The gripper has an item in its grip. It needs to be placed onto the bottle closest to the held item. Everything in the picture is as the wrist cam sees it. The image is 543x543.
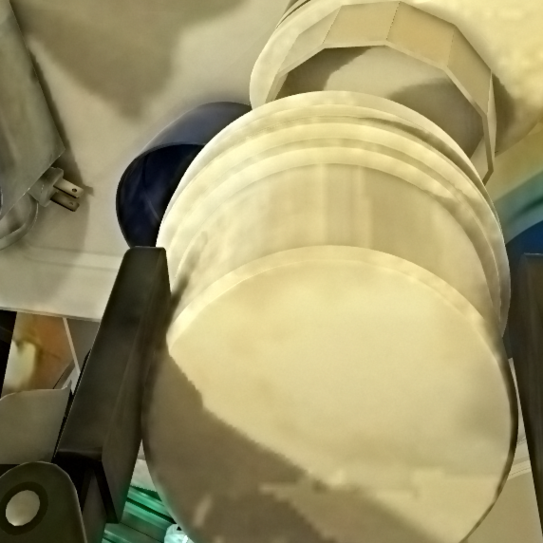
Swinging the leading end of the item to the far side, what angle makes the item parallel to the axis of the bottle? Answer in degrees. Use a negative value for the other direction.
-18
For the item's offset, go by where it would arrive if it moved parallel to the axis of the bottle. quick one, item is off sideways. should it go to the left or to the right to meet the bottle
to the right
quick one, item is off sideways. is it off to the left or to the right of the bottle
to the left
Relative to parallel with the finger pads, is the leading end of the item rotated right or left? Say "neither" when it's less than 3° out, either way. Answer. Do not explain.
neither
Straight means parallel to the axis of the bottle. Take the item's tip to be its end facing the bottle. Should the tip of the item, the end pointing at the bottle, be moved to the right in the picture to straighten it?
Yes
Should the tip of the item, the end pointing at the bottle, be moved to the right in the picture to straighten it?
Yes
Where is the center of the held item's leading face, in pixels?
(328, 242)
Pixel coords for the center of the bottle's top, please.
(372, 146)
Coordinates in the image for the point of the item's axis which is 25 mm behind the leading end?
(328, 300)
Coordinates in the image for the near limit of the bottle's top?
(405, 46)
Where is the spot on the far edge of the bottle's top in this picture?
(342, 234)
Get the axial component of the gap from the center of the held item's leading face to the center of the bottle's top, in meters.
0.0404 m
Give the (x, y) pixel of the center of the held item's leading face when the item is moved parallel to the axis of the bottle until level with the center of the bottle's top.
(362, 143)
